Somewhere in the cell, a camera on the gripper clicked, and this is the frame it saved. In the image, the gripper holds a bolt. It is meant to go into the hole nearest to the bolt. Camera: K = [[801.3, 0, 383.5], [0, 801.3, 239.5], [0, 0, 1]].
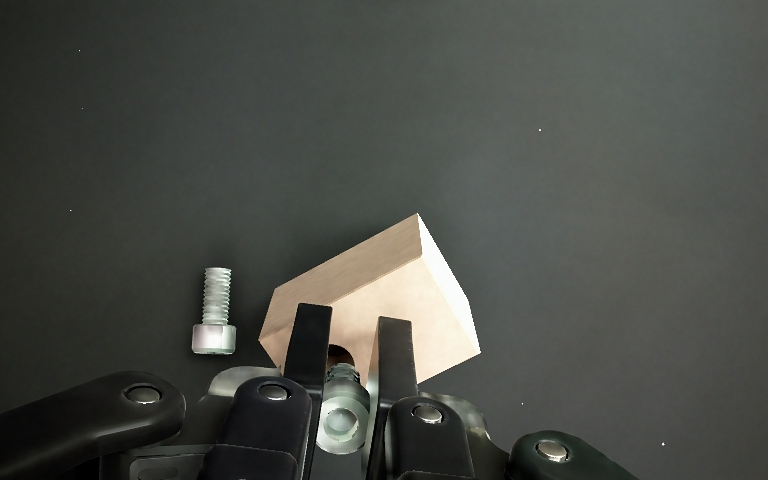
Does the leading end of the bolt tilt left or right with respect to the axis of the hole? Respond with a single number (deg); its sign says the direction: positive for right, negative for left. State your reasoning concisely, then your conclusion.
Leading end at (342, 380)
20 mm back along its center line: (341, 415)
If it were straight, that would be at (337, 432)
The difference has a component of 2.0 px right
At about 5.23 px/mm, that's 2.0 / 5.23 = 0.4 mm
Its back end leans asin(0.4 / 20) = 1° that way, so its leading end points left
So: -1
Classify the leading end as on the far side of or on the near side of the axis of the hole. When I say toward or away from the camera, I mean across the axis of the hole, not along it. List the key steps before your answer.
Leading end at (342, 380), hole at (330, 365)
Gap along the axis ≈ 9.5 mm
Pushed straight in, it lands at (344, 359)
Its miss has a component of 8.2 px to the near side
Scale that way ≈ 3.92 px/mm
Offset = 8.2 / 3.92 = 2.1 mm
So: near side
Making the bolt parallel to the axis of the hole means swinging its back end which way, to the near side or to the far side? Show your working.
If it were straight, the bolt would be seen about 30° from end-on
It's seen about 19° from end-on
Its back end leans 30 - 19 = 11° to the near side, so its leading end points to the far side
So: far side
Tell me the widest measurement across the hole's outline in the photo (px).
49 px
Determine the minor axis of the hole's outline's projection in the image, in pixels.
43 px
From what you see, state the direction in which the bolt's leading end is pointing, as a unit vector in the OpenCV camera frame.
[-0.04, -0.16, 0.99]
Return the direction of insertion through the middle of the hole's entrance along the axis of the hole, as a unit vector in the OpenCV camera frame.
[0.00, -0.34, 0.94]
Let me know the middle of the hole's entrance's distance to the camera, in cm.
18.5 cm
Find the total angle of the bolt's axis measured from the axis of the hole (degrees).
11°
